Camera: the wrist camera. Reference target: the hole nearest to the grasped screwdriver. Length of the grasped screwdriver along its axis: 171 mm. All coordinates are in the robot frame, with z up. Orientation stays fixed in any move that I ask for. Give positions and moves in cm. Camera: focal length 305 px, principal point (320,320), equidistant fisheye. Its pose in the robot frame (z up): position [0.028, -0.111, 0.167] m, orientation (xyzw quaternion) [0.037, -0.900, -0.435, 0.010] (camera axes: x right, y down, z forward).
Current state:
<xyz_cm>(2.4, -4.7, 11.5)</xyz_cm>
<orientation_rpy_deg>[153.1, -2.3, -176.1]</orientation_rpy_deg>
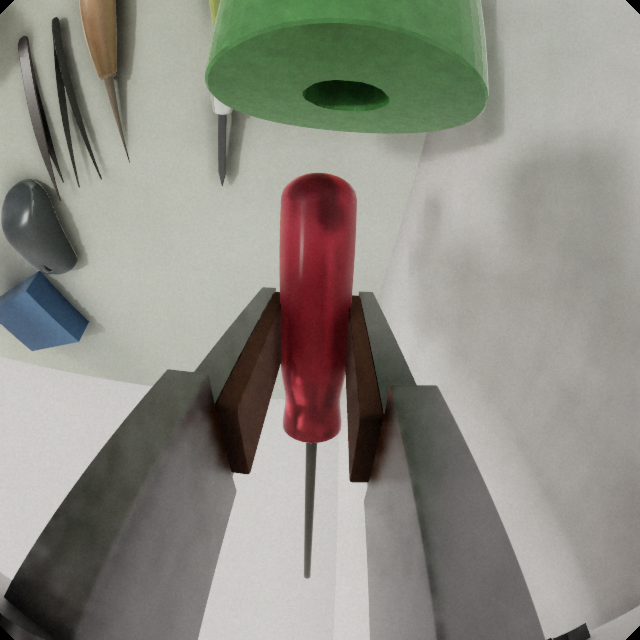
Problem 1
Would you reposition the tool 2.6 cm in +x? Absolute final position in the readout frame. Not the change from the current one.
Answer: (5.0, -4.7, 11.5)
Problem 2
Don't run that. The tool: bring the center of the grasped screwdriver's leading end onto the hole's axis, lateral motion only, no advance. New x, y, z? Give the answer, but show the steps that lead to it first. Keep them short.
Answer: Now at (2.4, -4.7, 11.5)
Move by (-0.5, 0.1, -0.1)
x: 2.4 - 0.5 = 1.9
y: -4.7 + 0.1 = -4.6
z: 11.5 - 0.1 = 11.4
Answer: (1.9, -4.6, 11.4)
